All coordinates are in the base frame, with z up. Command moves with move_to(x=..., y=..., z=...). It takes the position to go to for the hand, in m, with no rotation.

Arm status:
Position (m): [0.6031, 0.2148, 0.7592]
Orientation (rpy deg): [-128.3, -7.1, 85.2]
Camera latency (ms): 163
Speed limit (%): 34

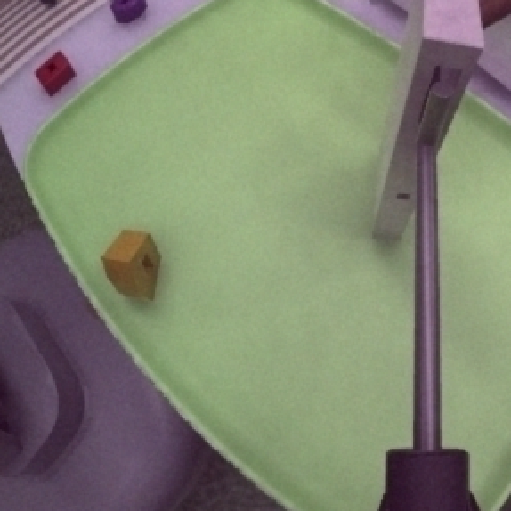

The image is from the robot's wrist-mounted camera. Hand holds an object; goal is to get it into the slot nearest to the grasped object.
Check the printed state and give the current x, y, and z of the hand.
[0.6031, 0.2148, 0.7592]
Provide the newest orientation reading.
[-128.3, -7.1, 85.2]
